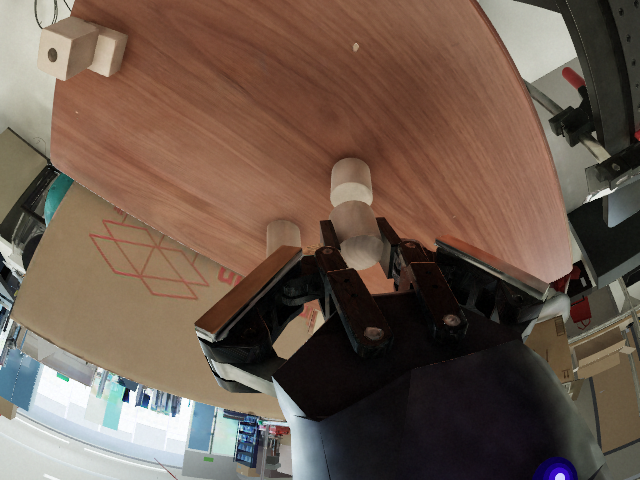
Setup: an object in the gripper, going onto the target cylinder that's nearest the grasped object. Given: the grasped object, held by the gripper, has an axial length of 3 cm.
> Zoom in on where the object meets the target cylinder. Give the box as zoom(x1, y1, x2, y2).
zoom(280, 150, 410, 280)
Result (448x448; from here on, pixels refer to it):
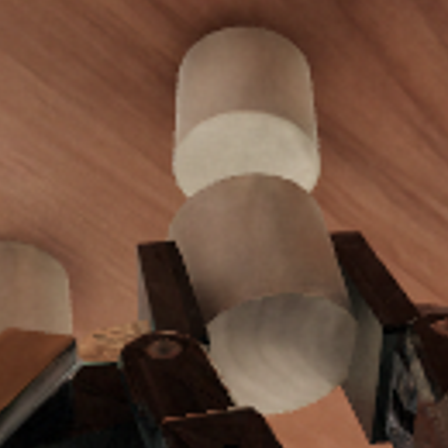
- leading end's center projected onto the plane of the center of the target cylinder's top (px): [244, 162]
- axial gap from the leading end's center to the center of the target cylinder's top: 19.9 mm
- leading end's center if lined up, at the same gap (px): [248, 243]
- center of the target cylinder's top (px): [246, 169]
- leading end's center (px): [245, 236]
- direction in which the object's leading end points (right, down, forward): [-0.09, -0.70, 0.71]
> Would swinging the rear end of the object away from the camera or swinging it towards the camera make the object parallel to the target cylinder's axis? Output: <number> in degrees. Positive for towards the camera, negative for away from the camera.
-6
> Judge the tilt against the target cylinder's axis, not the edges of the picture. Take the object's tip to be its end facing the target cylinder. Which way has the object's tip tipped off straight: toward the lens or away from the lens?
Away from the lens, by 6°.
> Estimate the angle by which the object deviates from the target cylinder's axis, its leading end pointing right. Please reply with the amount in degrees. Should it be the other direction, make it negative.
-9
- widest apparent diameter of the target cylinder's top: 147 px
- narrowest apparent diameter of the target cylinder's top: 108 px
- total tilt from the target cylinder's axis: 11 deg
